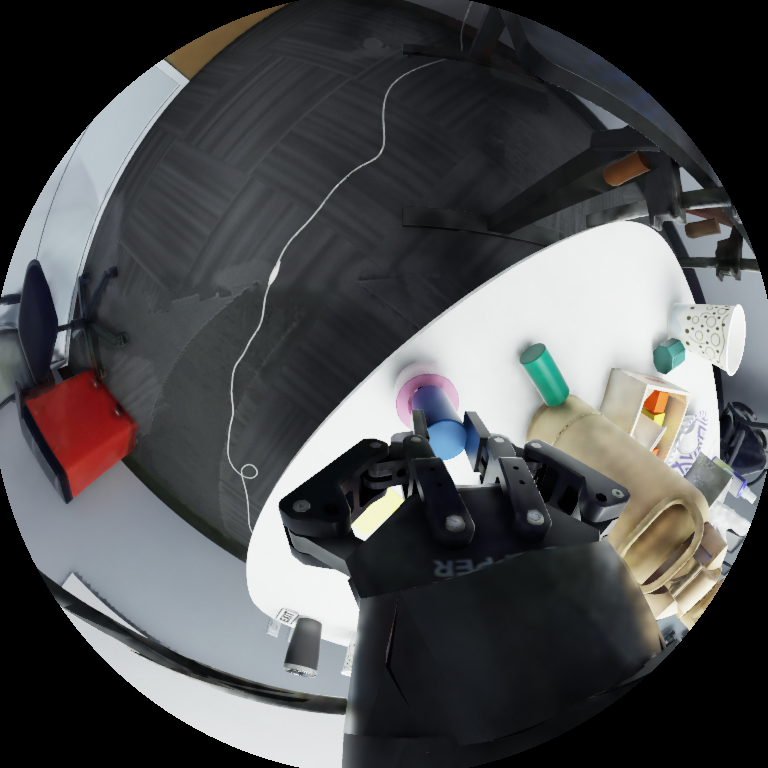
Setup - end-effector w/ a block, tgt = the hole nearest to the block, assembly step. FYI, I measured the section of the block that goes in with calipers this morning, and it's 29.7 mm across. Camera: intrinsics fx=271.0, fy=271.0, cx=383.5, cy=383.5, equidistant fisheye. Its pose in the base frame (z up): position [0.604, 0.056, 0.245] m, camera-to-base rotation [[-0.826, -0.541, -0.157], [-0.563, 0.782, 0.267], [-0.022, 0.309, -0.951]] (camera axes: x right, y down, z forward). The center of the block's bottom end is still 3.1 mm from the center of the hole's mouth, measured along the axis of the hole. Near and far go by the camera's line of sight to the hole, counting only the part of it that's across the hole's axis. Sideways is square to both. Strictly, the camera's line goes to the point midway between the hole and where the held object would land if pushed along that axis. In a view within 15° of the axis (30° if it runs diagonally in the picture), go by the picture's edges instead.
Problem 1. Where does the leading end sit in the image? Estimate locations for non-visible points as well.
(429, 401)

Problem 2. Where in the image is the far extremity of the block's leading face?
(435, 417)

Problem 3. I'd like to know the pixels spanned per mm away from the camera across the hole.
1.1

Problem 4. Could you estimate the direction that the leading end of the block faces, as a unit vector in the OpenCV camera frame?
[0.01, -0.33, 0.94]

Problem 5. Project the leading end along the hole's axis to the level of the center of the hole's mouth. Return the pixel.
(429, 400)

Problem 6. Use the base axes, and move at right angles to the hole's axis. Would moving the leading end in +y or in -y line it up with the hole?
+y

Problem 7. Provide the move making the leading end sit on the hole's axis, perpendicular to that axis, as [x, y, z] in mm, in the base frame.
[-1.7, 3.7, 0.0]

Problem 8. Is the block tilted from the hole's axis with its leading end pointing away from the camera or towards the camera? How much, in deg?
1° towards

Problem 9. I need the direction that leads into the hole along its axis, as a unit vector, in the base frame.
[0.00, 0.00, -1.00]

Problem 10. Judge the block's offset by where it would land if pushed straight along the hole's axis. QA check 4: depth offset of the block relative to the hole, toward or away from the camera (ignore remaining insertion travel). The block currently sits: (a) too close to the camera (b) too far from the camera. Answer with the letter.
a

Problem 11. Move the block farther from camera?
Yes

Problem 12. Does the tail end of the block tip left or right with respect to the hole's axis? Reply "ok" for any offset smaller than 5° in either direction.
ok

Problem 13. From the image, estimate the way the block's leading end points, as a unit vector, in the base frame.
[0.02, -0.01, -1.00]

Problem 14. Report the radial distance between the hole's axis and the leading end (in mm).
4
